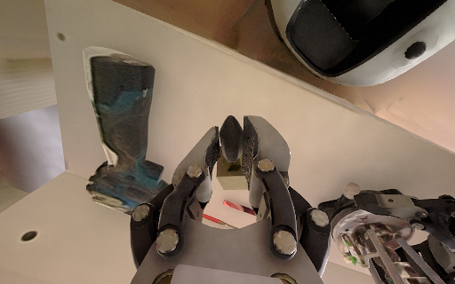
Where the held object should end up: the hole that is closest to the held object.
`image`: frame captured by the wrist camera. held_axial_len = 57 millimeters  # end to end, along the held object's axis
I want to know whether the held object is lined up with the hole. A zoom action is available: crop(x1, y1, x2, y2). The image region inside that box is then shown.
crop(180, 100, 280, 200)
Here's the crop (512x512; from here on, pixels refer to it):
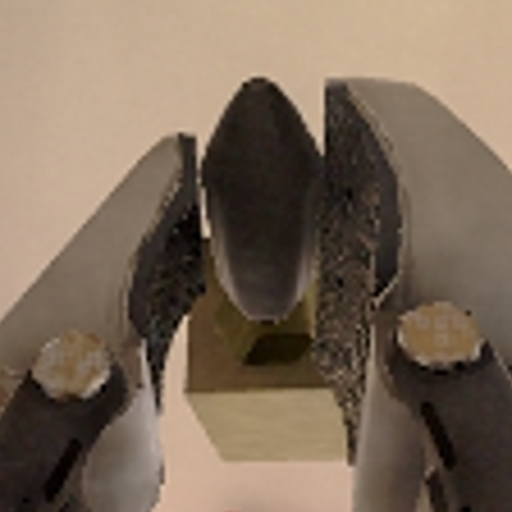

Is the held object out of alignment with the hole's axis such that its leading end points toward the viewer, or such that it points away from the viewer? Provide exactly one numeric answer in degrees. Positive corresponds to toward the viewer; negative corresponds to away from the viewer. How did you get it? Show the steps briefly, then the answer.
If it were straight, the held object would be seen about 26° from end-on
It's seen about 34° from end-on
Its rear end leans 34 - 26 = 8° away from the viewer, so its leading end points toward the viewer
=> +8
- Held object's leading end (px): (267, 313)
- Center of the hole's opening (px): (268, 316)
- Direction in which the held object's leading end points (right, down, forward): [0.04, 0.65, 0.76]
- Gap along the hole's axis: 2.7 mm
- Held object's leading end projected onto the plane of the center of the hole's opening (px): (268, 319)
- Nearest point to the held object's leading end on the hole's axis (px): (267, 311)
